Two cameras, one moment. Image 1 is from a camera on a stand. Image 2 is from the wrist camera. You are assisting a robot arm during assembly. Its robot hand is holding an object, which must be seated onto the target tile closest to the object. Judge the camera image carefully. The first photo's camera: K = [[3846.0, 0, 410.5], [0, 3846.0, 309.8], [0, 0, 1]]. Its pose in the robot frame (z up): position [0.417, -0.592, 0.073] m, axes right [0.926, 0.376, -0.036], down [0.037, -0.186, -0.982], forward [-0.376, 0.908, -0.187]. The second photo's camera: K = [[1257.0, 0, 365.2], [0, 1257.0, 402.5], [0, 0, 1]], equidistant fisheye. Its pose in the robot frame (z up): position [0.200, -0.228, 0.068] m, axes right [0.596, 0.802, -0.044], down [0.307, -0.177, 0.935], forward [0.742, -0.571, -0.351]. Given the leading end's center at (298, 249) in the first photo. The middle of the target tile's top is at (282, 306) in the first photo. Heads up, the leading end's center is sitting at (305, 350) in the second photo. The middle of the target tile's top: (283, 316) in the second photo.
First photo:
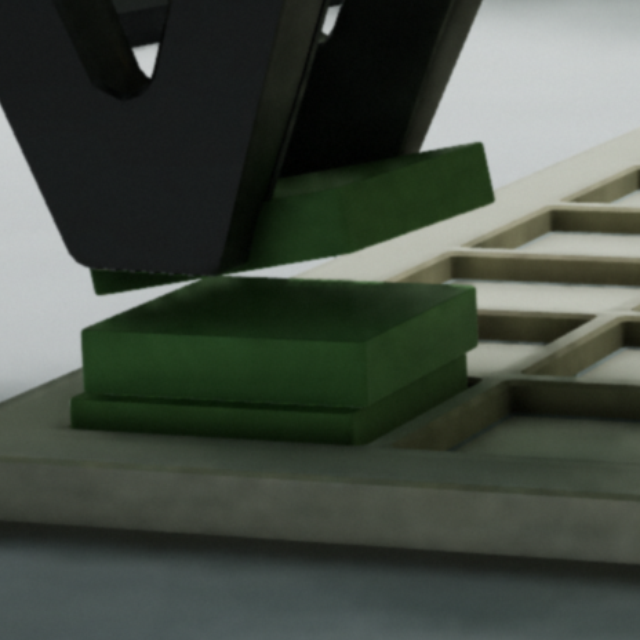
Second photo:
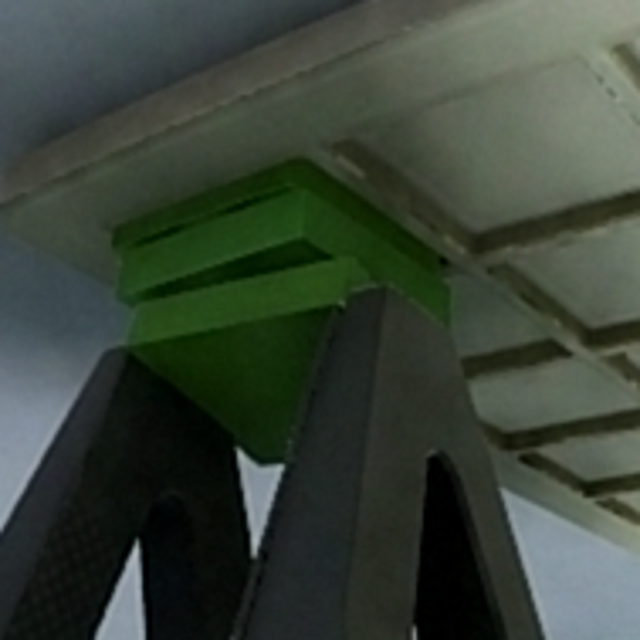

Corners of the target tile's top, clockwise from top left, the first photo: (75, 329), (208, 273), (480, 284), (364, 342)
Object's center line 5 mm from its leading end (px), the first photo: (285, 190)
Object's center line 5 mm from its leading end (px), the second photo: (296, 392)
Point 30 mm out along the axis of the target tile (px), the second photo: (263, 603)
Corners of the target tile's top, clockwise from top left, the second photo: (110, 299), (300, 235), (454, 333), (270, 378)
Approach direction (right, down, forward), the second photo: [0.04, -0.94, 0.35]
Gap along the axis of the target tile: 4.3 mm
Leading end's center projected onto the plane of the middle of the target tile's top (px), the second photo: (307, 311)
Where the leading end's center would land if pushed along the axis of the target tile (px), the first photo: (300, 300)
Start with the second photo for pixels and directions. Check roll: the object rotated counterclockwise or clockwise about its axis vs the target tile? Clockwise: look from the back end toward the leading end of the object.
Clockwise
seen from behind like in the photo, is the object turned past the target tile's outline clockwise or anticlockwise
clockwise
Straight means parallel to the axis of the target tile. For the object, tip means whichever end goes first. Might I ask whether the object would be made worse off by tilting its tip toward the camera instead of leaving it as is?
No
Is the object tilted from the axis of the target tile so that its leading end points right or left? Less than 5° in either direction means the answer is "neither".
Right
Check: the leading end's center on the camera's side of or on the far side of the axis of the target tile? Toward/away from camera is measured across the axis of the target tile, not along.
Camera's side
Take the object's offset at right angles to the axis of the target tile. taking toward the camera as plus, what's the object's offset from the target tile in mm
+1.6 mm
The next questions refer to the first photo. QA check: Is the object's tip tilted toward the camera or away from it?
The tip is tilted 5.6° toward the camera.
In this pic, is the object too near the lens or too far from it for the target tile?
Too far
